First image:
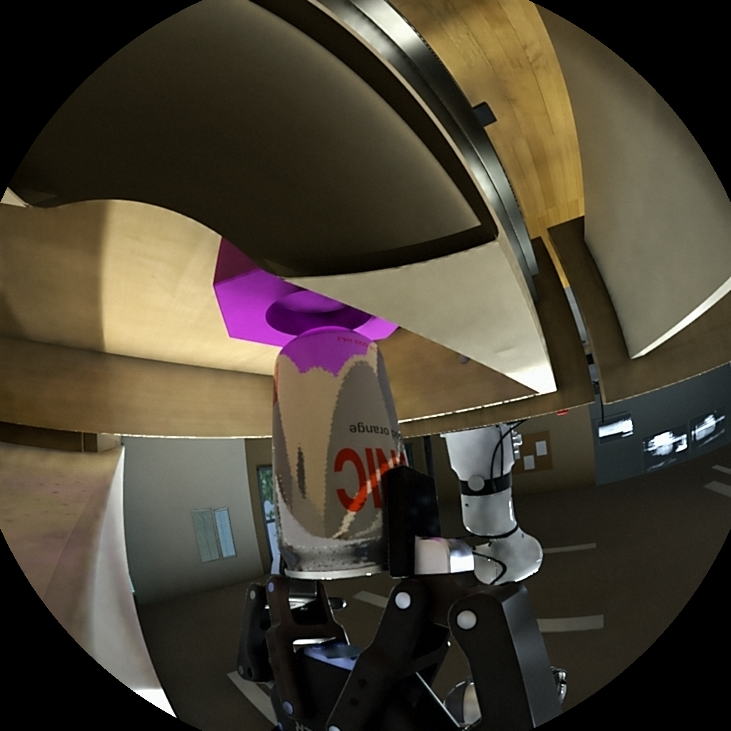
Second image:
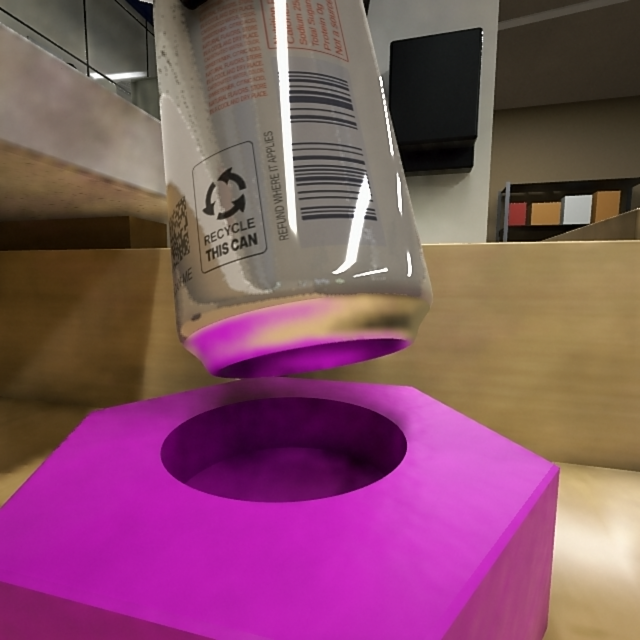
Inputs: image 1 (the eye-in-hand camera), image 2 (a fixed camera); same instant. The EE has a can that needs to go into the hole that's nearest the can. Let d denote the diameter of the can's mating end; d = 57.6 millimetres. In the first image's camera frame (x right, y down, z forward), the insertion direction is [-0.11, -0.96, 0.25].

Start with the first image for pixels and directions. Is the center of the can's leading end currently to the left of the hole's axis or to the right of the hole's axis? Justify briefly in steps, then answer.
Leading end at [328, 355], hole at [319, 316]
Gap along the axis ≈ 19.6 mm
Pushed straight in, it lands at [325, 322]
Its miss has a component of 5.9 px right
Scale that way ≈ 1.8 px/mm
Offset = 5.9 / 1.8 = 3.3 mm
=> Right

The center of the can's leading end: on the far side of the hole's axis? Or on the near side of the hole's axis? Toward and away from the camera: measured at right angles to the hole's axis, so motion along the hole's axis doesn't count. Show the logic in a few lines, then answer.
The first image: leading end at [328, 355], hole at [319, 316]
The second image: leading end at [314, 361], hole at [287, 433]
Let g be the gap along the axis, d the offset away from the first image's camera, and s the offset to the right in the first image
s ≈ 3.3 mm
In the first image it looks 21.2 mm out along the axis: 0.9 g + 0.43 d - 0.01 s = 21.2
In the second image it looks 15.6 mm out along the axis: 0.92 g - 0.36 d + 0.15 s = 15.6
Solving: g = 19.6 mm, d = 8.3 mm
=> Far side

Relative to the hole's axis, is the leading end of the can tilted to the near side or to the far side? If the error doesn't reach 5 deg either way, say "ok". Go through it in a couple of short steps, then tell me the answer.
If it were straight, the can would be seen about 73° from end-on
It's seen about 51° from end-on
Its rear end leans 73 - 51 = 22° to the near side, so its leading end points to the far side
=> Far side
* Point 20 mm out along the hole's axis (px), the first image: [321, 352]
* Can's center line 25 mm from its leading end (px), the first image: [331, 395]
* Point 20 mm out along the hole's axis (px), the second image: [287, 354]
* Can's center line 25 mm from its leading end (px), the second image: [298, 260]
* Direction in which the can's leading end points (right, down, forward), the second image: [0.16, 0.96, -0.23]
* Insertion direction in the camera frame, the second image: [-0.01, 0.99, 0.11]
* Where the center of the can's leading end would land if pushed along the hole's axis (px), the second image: [313, 443]
